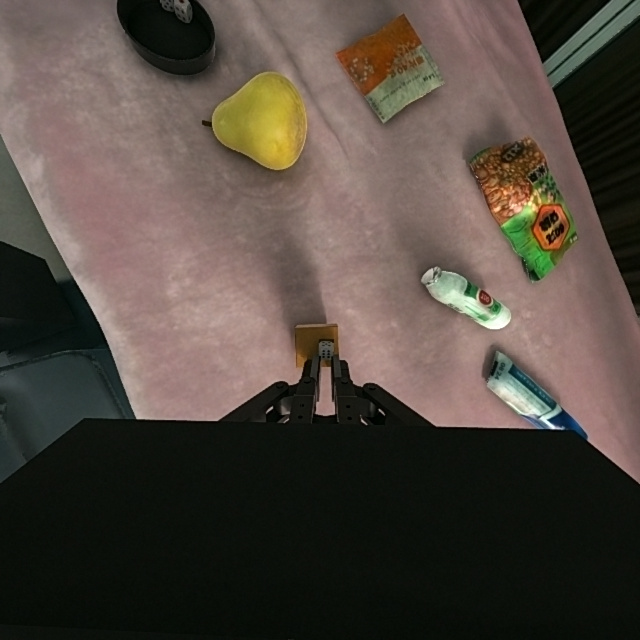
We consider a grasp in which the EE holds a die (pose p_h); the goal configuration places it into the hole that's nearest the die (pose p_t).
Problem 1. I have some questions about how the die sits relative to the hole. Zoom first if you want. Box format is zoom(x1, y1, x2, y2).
zoom(280, 290, 380, 390)
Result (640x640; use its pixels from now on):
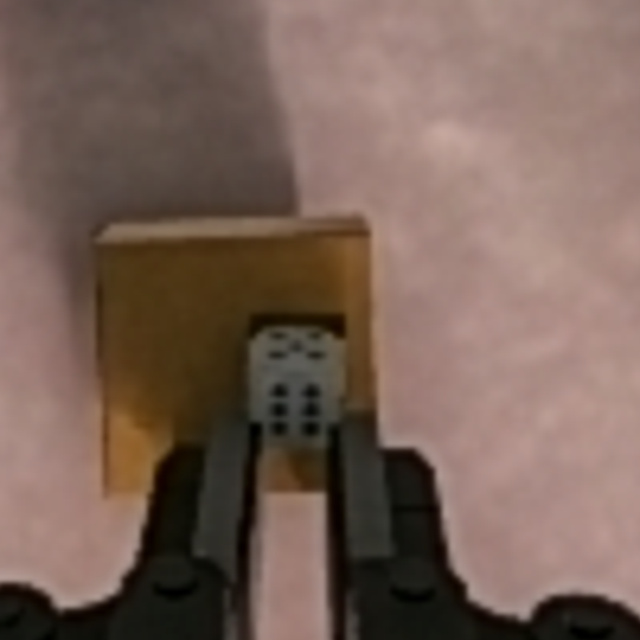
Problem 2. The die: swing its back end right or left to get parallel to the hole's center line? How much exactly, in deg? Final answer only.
right, 1°
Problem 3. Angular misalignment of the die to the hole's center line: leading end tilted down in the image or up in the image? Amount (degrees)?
up, 16°
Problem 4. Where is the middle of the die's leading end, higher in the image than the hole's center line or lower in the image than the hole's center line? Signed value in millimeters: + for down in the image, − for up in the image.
0.2
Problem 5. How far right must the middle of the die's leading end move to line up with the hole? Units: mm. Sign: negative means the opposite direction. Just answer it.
0.1
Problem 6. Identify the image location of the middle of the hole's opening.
x=297, y=360
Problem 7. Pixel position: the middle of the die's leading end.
x=296, y=366
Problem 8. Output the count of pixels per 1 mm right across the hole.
7.2
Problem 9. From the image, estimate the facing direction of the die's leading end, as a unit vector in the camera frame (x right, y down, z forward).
[0.04, -0.35, 0.94]
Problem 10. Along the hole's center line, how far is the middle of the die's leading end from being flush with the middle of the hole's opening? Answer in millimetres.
Can't tell exactly from nearly end-on: about 0 to 8 mm. A look from the side would help.
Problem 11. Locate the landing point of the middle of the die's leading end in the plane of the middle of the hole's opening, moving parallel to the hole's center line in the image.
x=296, y=361
